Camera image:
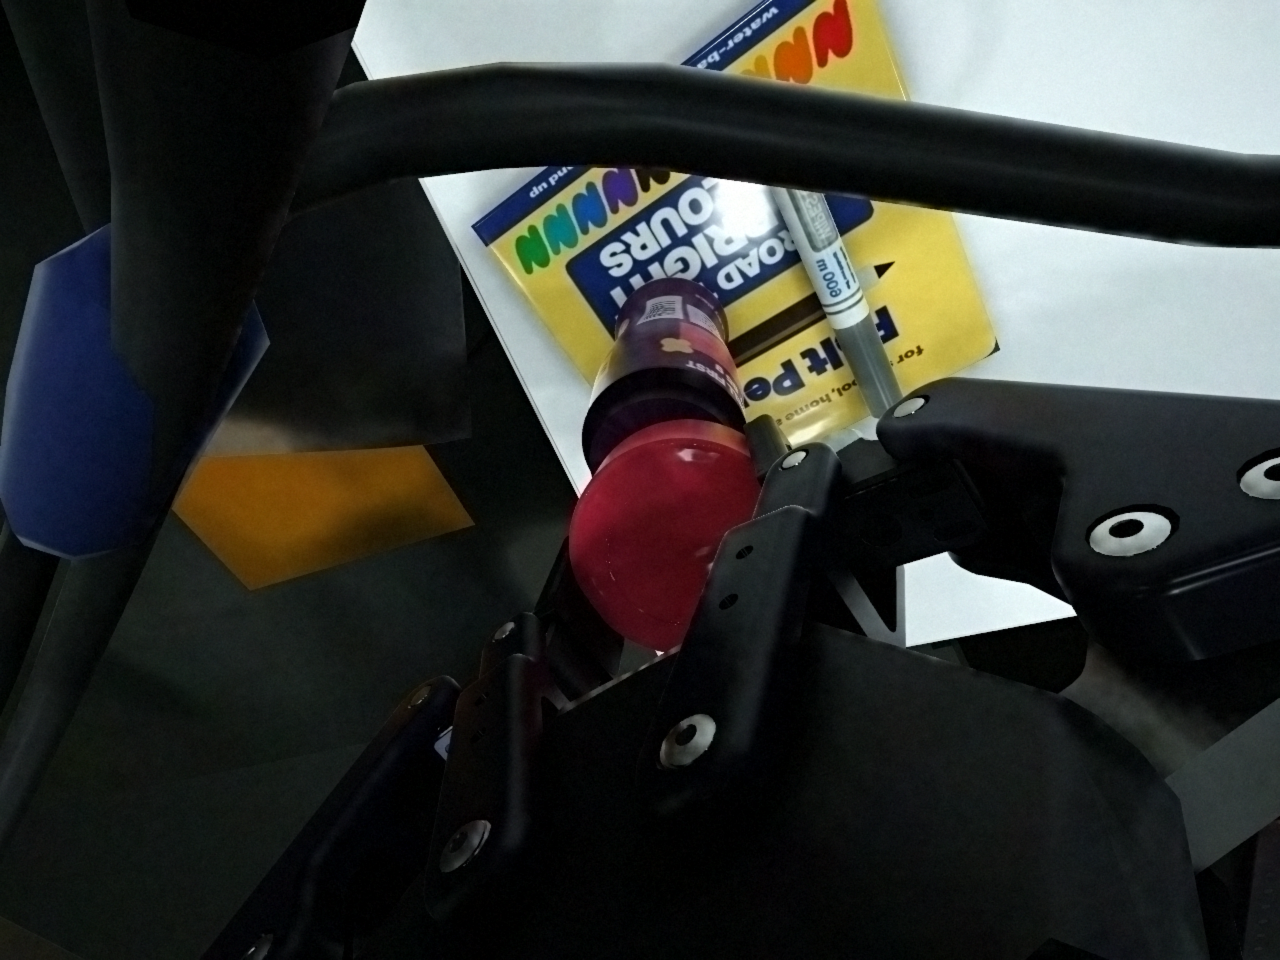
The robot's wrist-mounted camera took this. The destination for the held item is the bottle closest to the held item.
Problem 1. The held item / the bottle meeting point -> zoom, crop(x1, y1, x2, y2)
crop(460, 290, 890, 720)
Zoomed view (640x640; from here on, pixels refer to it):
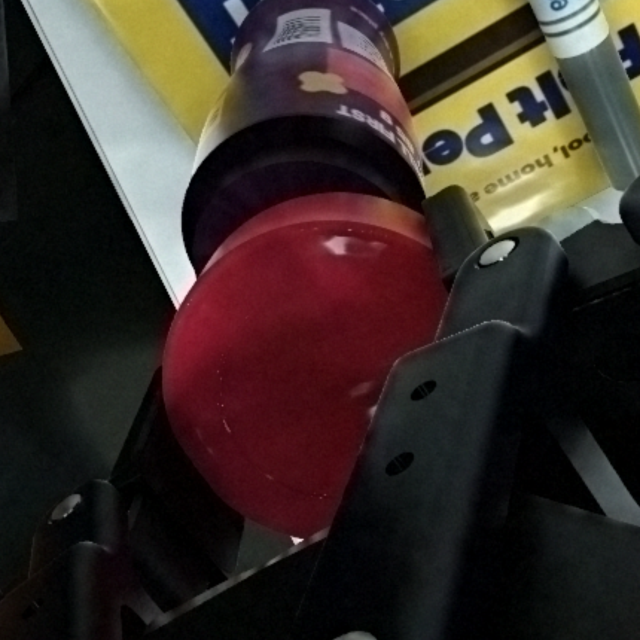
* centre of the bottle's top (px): (302, 261)
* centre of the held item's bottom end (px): (339, 343)
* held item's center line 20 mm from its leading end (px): (332, 392)
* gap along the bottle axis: 29.3 mm
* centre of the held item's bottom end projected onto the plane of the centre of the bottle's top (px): (339, 249)

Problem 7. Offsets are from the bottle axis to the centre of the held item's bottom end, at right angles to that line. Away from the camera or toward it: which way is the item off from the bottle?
toward

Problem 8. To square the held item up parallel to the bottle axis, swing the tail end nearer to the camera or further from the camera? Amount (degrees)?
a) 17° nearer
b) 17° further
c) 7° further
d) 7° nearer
b

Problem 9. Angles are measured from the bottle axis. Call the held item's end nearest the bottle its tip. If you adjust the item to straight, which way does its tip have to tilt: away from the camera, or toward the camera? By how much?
Toward the camera, 17 degrees

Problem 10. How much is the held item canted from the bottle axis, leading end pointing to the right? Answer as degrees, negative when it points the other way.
4
